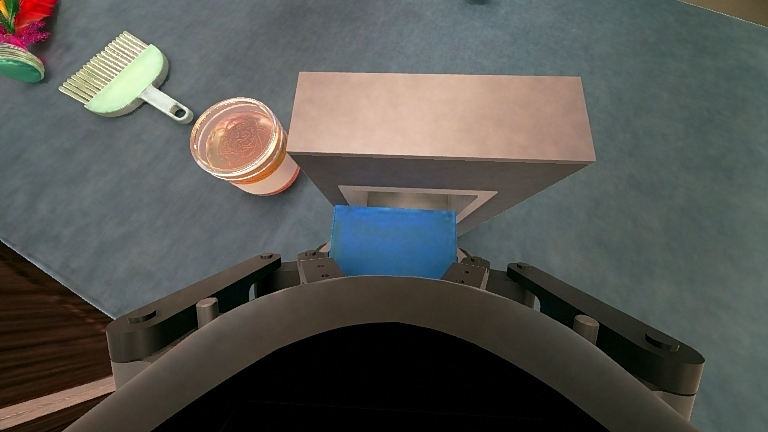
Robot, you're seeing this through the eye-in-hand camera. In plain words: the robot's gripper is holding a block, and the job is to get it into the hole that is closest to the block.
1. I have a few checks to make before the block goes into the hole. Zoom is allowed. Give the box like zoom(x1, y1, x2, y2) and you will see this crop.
zoom(310, 70, 590, 350)
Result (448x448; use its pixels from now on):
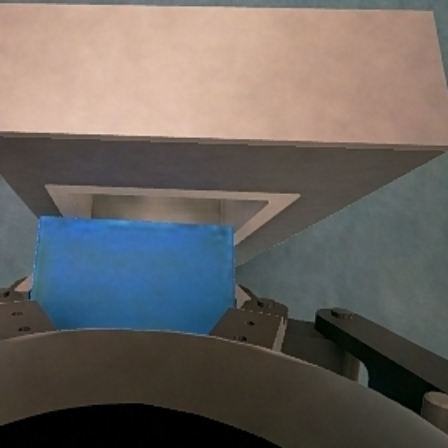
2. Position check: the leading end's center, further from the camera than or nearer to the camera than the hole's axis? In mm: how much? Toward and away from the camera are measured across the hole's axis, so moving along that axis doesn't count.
Hard to tell from this view: probably between 14 mm nearer and 3 mm nearer. A closer look or another angle would help.
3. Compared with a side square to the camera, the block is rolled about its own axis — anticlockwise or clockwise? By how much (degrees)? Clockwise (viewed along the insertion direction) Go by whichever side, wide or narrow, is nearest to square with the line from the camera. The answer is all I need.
1° clockwise
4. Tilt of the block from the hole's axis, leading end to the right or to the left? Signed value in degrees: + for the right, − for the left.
0
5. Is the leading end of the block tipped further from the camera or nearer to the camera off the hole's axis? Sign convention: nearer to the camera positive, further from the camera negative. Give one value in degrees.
-1
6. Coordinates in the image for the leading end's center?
(133, 243)
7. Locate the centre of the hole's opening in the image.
(160, 223)
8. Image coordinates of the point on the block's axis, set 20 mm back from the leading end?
(131, 293)
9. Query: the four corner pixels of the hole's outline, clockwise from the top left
(68, 192), (271, 200), (221, 244), (89, 238)
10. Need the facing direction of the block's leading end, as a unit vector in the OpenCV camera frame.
[0.06, -0.96, 0.26]
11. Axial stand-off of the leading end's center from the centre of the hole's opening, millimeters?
10 mm
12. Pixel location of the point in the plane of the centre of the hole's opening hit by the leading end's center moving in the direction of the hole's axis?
(134, 219)
